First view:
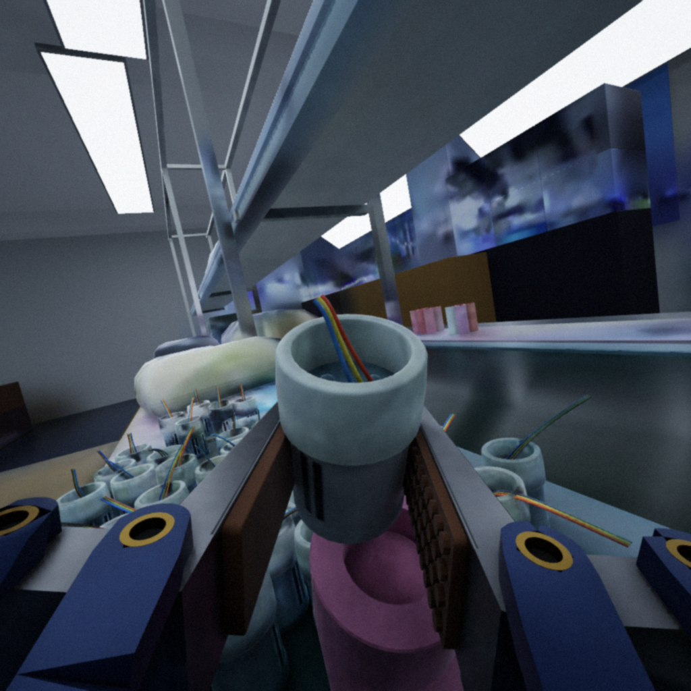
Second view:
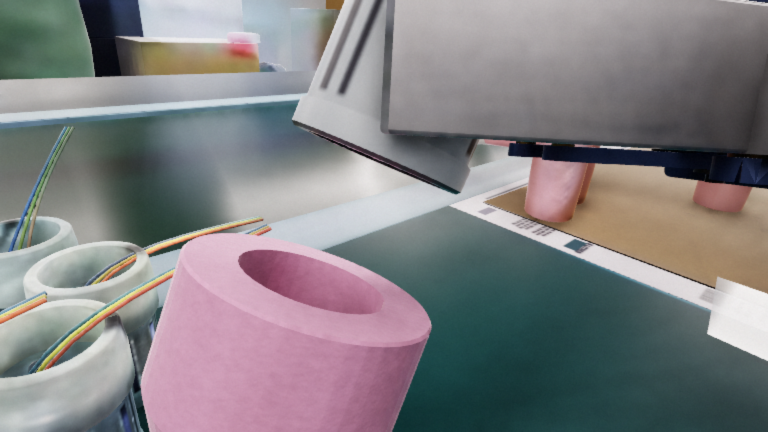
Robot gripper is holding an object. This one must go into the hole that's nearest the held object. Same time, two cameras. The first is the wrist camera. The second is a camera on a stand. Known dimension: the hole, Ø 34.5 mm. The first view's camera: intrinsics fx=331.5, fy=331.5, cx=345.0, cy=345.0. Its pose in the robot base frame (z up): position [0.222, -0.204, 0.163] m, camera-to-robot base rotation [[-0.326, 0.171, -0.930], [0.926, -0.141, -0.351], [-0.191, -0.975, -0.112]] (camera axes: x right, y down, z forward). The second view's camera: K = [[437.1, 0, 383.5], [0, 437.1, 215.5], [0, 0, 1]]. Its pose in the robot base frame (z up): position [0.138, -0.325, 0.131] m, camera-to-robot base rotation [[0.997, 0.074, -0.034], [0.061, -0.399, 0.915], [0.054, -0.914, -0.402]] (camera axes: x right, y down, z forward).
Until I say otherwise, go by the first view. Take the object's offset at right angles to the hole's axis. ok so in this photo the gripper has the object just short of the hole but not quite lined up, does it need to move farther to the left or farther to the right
farther to the right
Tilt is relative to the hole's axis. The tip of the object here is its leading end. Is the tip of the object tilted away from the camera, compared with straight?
Yes
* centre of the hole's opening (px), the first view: (391, 548)
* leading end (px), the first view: (348, 489)
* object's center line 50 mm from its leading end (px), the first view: (351, 353)
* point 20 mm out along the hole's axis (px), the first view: (395, 510)
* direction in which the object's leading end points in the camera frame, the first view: [-0.01, 0.86, 0.51]
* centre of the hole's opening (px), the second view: (314, 278)
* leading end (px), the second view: (376, 160)
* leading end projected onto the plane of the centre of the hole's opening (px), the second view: (324, 305)
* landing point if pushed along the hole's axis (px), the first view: (347, 548)
